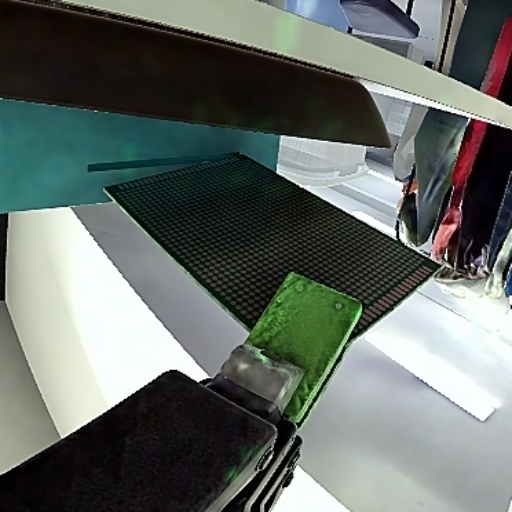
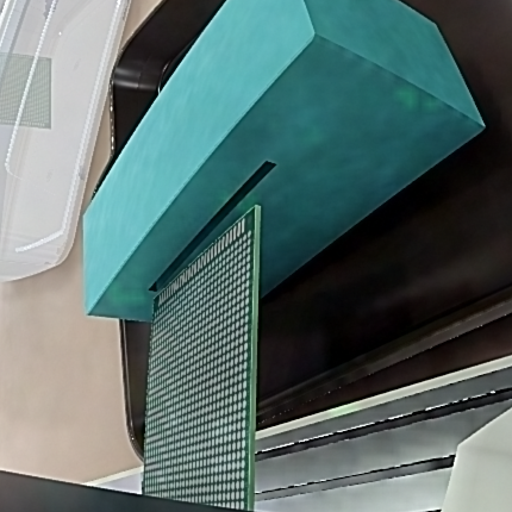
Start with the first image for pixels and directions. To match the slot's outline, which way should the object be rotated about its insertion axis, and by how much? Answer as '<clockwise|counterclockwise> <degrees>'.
clockwise 4
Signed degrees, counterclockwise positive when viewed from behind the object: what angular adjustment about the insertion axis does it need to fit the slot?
-4
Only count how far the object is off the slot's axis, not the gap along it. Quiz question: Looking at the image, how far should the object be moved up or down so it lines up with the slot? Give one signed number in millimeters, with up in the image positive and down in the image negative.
+2.0 mm
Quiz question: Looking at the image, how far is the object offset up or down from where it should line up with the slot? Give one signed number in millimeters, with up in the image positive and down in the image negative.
-2.0 mm
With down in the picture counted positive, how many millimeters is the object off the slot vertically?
2.0 mm
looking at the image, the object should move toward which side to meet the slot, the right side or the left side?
the left side
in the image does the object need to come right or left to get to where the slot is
left
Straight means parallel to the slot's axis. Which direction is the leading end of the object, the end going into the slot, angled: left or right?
left
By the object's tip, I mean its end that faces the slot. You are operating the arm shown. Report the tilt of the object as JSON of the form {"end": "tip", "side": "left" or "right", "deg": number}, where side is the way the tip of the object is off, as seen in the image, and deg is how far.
{"end": "tip", "side": "left", "deg": 8}
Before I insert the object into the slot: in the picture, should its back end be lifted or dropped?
Lifted
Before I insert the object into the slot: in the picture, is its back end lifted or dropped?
Dropped
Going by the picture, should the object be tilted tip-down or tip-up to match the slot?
tip-down
